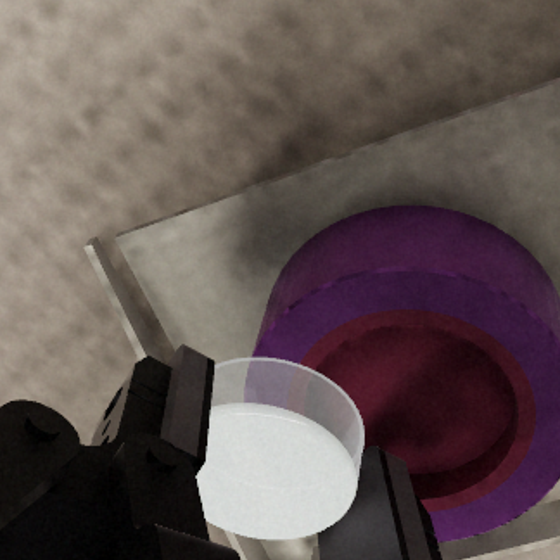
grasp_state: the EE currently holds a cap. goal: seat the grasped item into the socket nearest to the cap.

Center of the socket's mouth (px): (410, 415)
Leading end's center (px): (270, 426)
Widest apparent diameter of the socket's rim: 214 px
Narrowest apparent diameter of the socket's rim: 173 px
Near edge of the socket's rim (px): (425, 326)
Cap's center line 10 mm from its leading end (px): (261, 466)
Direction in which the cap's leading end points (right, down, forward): [0.12, -0.53, 0.84]
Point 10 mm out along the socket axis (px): (408, 448)
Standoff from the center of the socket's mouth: 7 mm
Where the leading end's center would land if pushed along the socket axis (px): (275, 406)
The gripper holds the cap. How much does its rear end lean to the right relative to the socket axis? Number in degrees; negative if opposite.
0
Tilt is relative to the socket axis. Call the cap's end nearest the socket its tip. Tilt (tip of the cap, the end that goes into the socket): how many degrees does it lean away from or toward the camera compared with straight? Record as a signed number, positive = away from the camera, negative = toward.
-9°
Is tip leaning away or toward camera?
toward
